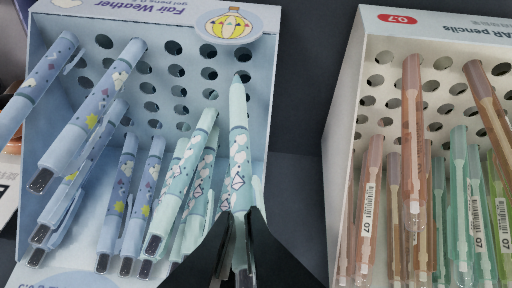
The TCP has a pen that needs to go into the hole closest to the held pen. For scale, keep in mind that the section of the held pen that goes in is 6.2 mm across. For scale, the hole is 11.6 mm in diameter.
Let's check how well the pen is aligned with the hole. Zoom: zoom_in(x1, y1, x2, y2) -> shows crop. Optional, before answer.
zoom_in(180, 30, 280, 130)
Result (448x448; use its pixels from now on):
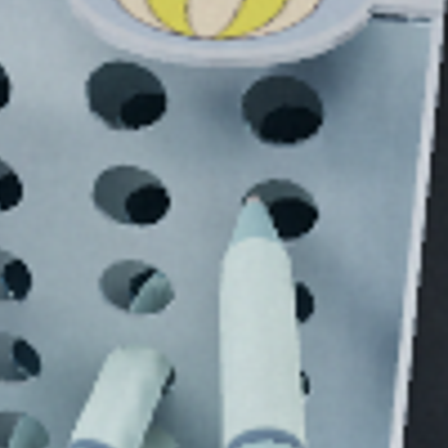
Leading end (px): (253, 201)
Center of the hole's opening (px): (279, 212)
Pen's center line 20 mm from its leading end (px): (257, 294)
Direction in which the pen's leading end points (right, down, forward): [-0.07, -0.76, 0.65]
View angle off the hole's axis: 36°
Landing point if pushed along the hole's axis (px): (255, 190)
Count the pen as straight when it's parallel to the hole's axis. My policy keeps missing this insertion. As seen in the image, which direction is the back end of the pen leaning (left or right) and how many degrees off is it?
Right, 8 degrees
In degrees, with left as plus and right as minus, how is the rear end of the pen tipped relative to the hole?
-8°
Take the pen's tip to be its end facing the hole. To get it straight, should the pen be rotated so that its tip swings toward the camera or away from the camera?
Away from the camera
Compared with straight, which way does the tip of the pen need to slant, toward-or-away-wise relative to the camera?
Away from the camera
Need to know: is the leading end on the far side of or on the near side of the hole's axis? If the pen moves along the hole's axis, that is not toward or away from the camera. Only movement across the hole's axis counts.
Near side
